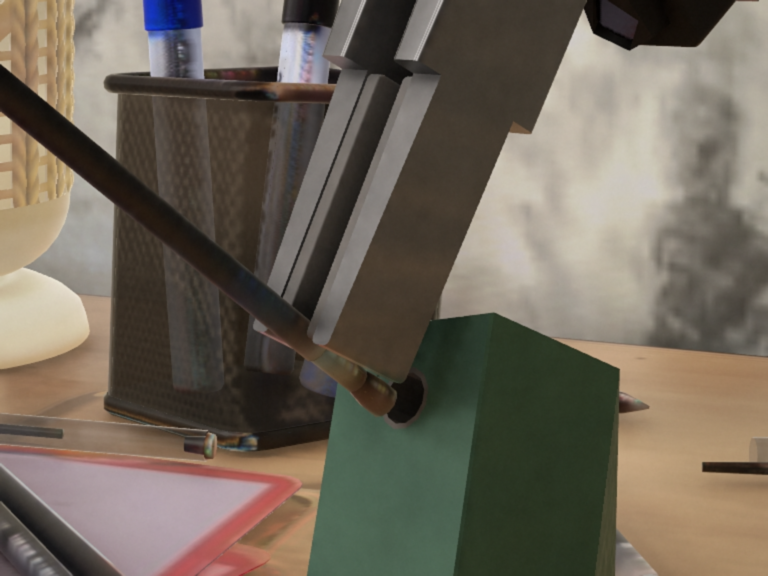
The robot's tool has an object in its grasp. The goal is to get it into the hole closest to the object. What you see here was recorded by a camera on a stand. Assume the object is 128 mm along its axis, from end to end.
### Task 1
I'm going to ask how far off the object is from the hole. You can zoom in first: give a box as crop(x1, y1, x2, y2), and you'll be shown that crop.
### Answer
crop(270, 310, 460, 500)
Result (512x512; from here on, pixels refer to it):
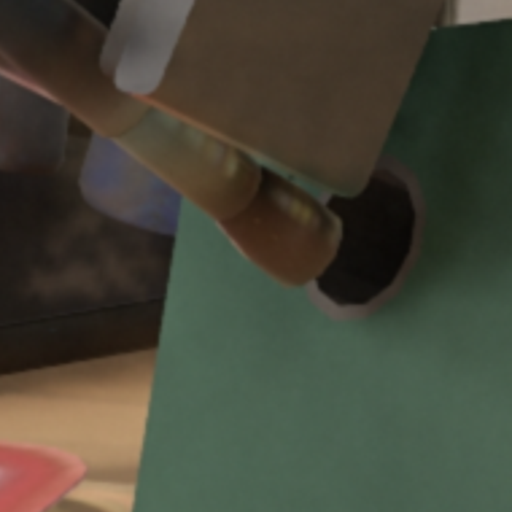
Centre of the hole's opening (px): x=362, y=237
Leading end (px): x=306, y=248
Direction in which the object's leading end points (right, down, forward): [0.61, 0.53, 0.59]
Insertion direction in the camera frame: [0.69, 0.30, 0.65]
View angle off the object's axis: 52°
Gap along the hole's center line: 4.0 mm
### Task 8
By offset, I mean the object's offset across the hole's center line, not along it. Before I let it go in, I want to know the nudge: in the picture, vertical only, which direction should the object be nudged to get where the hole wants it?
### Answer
Up
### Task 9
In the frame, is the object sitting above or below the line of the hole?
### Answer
Below
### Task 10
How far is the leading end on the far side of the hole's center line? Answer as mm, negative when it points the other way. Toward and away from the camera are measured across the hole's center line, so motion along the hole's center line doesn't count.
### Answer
+0.3
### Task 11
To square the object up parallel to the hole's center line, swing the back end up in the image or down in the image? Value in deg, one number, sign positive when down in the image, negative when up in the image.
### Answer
+14
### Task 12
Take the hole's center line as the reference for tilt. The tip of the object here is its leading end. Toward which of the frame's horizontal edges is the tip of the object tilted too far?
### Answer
Toward the bottom edge
